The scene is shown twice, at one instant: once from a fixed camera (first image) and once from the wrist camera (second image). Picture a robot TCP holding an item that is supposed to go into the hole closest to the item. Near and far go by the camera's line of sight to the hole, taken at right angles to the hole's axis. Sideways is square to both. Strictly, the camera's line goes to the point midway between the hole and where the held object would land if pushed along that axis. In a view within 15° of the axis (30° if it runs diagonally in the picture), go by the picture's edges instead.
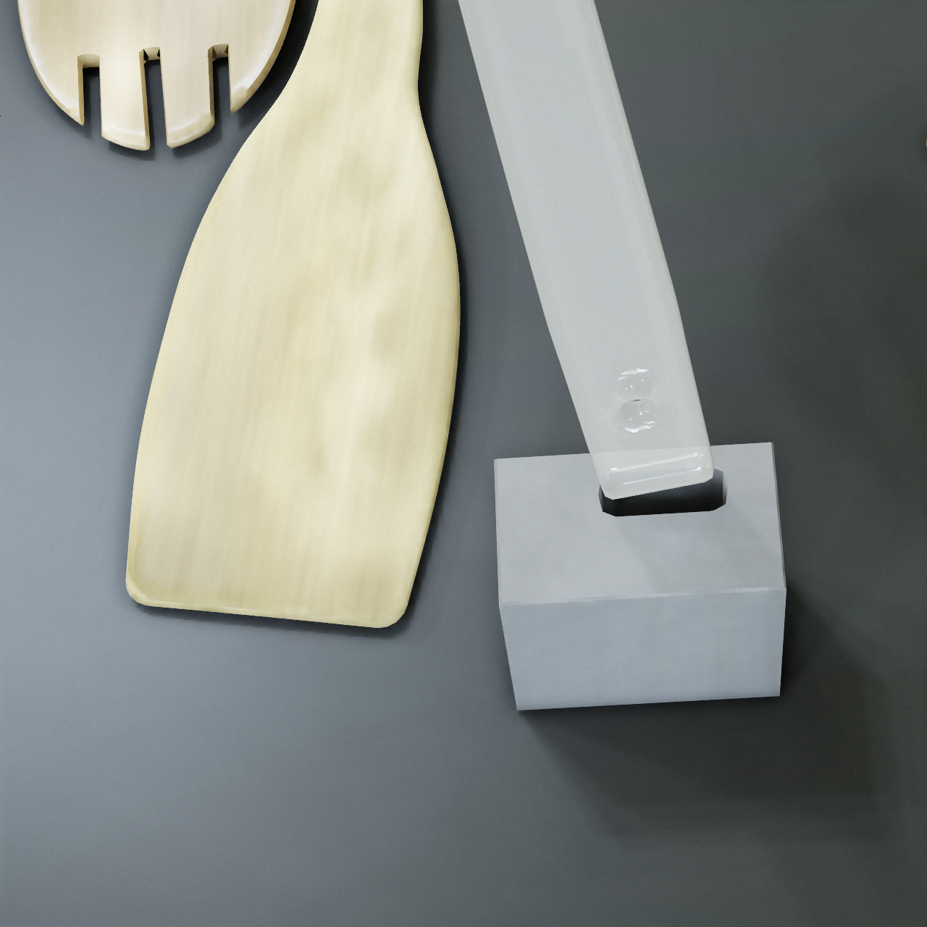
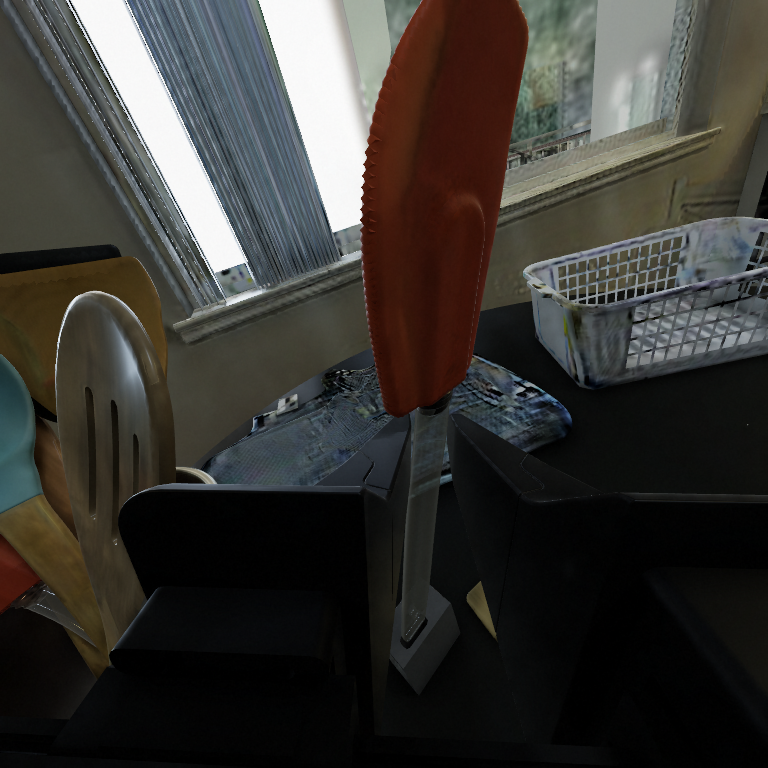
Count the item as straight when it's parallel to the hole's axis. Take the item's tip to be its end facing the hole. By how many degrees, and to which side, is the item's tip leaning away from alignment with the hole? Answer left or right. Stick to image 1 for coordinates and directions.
9 degrees, right
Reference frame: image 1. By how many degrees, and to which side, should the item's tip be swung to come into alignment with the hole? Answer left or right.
9 degrees, left
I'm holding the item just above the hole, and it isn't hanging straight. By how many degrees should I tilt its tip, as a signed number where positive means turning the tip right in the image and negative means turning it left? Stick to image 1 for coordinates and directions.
-9°
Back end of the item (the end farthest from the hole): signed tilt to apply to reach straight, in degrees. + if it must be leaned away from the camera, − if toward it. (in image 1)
-11°
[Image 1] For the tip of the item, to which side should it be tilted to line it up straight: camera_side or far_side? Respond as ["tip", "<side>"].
["tip", "far_side"]
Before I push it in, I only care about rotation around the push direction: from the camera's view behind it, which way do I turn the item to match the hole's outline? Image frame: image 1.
Clockwise
